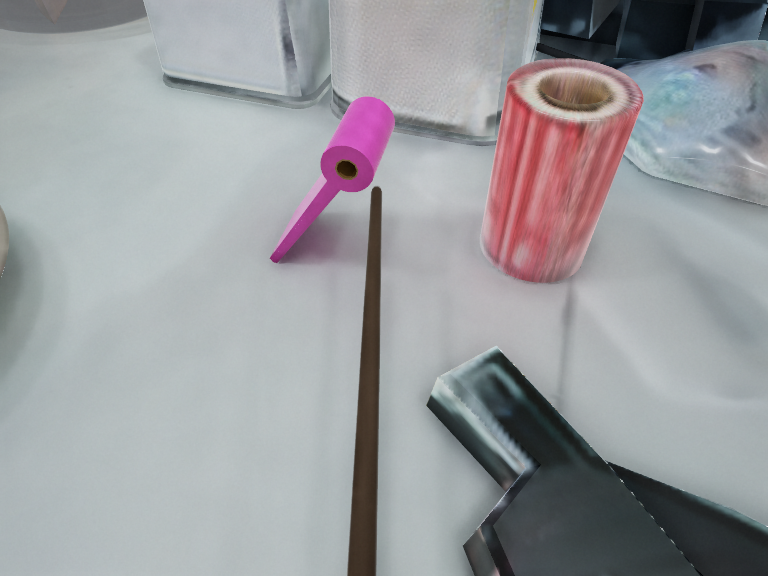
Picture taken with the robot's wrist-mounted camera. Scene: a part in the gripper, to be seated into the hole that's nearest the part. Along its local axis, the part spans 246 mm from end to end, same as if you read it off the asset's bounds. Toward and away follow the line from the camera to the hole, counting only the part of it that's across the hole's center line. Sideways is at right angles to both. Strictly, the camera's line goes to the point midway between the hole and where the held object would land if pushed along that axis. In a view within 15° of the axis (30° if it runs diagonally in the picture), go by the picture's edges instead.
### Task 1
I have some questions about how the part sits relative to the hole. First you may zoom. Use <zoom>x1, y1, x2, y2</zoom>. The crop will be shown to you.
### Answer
<zoom>320, 130, 460, 270</zoom>
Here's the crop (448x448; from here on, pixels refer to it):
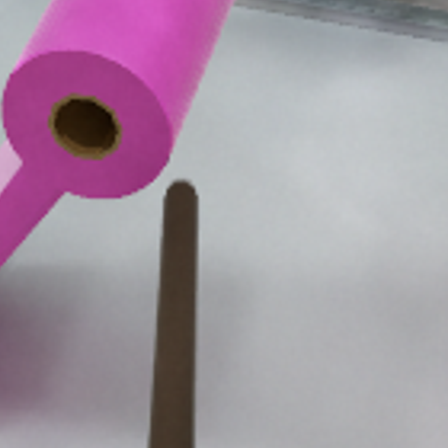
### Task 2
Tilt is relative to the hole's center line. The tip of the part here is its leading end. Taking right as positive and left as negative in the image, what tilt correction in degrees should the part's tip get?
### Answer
13°
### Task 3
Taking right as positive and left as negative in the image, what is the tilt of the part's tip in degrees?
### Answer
-13°
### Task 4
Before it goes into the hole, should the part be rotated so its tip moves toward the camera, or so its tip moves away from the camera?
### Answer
It should be rotated so its tip moves away from the camera.
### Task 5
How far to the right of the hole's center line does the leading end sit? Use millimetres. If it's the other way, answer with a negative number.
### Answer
13
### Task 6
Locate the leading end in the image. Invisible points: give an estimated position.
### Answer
(181, 187)
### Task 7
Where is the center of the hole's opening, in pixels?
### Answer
(85, 127)
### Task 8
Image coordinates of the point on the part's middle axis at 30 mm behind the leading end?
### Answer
(173, 383)
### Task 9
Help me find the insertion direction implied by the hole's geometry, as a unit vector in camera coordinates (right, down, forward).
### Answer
[0.22, -0.71, 0.66]
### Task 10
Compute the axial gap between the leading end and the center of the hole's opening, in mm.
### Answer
8 mm
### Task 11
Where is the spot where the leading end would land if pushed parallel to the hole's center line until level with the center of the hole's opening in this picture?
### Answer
(197, 147)
